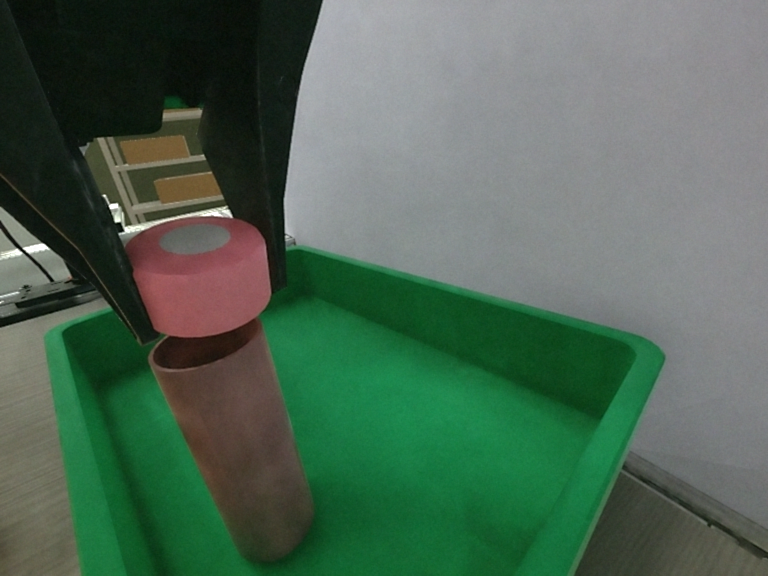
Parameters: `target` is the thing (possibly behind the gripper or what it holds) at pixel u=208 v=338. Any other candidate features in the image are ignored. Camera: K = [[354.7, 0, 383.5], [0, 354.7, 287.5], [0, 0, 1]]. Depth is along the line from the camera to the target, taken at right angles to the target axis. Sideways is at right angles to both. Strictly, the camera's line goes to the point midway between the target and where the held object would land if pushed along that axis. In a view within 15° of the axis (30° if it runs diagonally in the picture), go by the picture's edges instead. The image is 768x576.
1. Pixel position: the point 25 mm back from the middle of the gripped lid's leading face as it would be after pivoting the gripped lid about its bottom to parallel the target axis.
(188, 233)

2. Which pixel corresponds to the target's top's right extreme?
(261, 320)

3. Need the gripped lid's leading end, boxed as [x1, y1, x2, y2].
[141, 266, 270, 337]

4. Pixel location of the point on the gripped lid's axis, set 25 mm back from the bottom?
(196, 238)

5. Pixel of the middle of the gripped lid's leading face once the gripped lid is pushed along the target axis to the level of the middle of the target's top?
(222, 332)

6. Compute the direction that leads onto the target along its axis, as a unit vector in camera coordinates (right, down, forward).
[0.11, 0.90, 0.42]

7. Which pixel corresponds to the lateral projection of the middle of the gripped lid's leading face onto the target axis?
(194, 302)

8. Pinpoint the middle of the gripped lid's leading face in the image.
(210, 297)

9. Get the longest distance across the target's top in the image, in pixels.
120 px

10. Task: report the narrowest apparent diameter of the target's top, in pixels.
47 px

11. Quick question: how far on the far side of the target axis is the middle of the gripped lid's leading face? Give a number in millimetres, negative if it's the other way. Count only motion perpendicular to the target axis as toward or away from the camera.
0.6

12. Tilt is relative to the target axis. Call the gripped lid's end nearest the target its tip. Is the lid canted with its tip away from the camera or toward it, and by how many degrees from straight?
Tip away from the camera, 15°

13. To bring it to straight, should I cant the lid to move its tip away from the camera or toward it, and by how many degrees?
Tip toward the camera, 15°

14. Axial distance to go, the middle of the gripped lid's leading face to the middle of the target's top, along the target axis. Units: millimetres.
16.0 mm

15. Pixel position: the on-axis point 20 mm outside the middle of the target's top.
(191, 292)

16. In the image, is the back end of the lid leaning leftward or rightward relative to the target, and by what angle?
Rightward, 4°

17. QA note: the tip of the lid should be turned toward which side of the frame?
Right

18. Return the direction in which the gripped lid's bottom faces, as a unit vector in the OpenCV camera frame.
[-0.09, 0.81, 0.57]

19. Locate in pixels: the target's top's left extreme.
(147, 359)

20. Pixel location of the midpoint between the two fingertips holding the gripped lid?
(221, 310)
